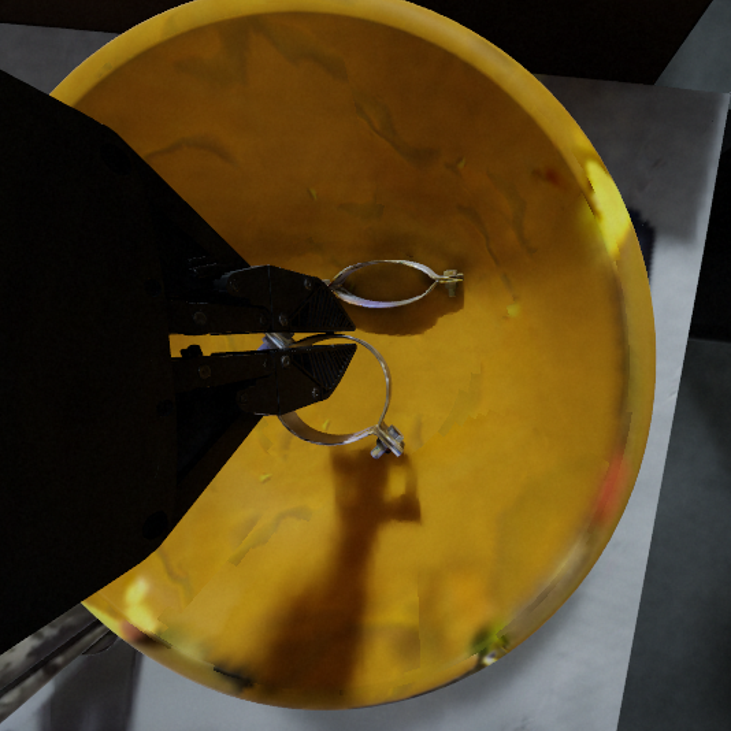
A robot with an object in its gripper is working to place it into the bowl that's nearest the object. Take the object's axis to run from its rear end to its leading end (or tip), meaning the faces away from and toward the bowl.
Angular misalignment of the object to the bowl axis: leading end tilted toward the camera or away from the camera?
away

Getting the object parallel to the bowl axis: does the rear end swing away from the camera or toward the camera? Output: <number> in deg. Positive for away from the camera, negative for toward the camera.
10.1

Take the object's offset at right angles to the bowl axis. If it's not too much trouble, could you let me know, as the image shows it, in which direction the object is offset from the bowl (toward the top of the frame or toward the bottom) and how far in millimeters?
Toward the bottom of the frame, 18.0 mm

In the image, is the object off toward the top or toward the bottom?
Bottom

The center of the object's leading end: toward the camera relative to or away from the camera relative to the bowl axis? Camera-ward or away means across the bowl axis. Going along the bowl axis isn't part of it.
toward

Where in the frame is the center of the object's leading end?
x=340, y=386

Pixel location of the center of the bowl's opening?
x=310, y=363

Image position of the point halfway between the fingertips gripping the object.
x=334, y=338

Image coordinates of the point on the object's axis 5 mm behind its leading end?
x=338, y=387

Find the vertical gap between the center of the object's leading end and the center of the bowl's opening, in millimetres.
5.3

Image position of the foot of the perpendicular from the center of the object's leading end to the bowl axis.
x=306, y=364

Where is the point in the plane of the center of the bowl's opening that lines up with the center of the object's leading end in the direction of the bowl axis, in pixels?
x=343, y=385
